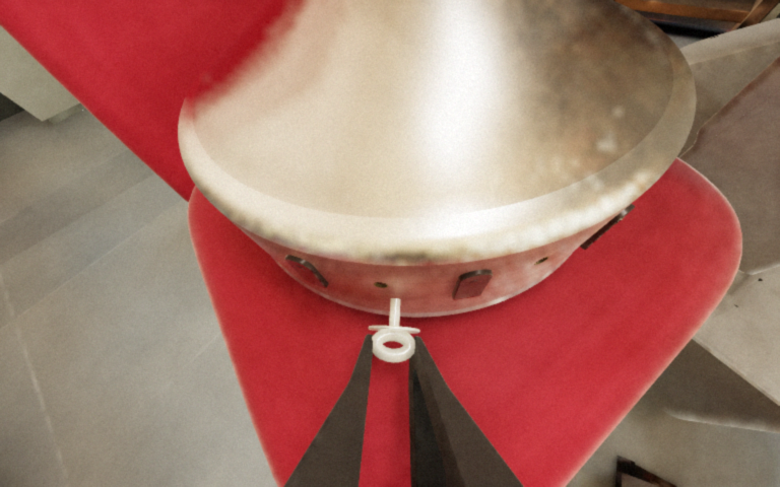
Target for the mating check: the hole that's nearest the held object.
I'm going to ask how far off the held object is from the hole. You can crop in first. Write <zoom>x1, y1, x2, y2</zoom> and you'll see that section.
<zoom>340, 260, 450, 370</zoom>
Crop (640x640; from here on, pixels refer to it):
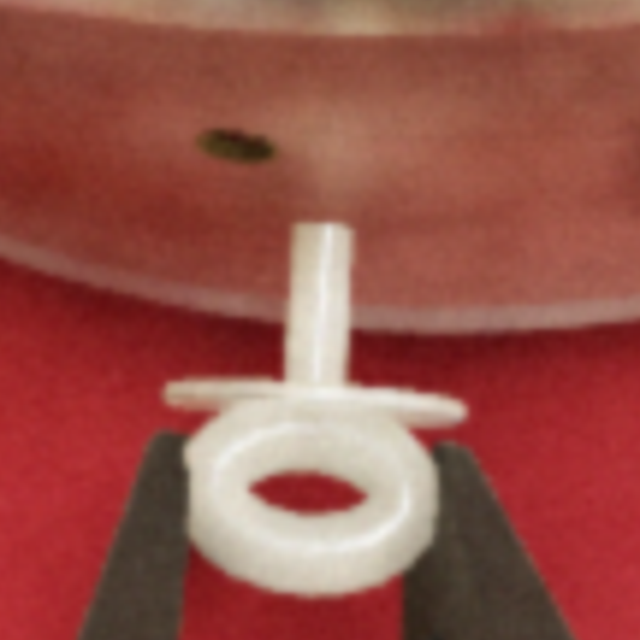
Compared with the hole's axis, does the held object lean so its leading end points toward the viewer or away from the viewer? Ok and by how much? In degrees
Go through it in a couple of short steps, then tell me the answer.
If it were straight, the held object would be seen about 74° from end-on
It's seen about 79° from end-on
Its back end leans 79 - 74 = 5° away from the viewer, so its leading end points toward the viewer
So: toward, 5 degrees
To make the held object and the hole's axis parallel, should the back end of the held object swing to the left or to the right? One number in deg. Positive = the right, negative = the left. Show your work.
Leading end at [323, 228]
30 mm back along its center line: [304, 575]
If it were straight, that would be at [280, 572]
The difference has a component of 25.0 px to the right
At about 11.72 px/mm, that's 25.0 / 11.72 = 2.1 mm
Its back end leans asin(2.1 / 30) = 4° that way, so its leading end points to the left
So: -4
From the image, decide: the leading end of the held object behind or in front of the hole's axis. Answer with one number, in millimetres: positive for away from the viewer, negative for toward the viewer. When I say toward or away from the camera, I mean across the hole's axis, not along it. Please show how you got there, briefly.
Leading end at [323, 228], hole at [237, 149]
Gap along the axis ≈ 3.5 mm
Pushed straight in, it lands at [327, 192]
Its miss has a component of 30.0 px away from the viewer
Scale that way ≈ 3.38 px/mm
Offset = 30.0 / 3.38 = 8.9 mm
So: 8.9
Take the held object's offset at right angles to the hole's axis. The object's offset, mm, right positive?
8.9 mm
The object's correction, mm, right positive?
-8.9 mm
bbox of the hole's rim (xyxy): [203, 136, 271, 161]
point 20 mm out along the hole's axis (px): [201, 374]
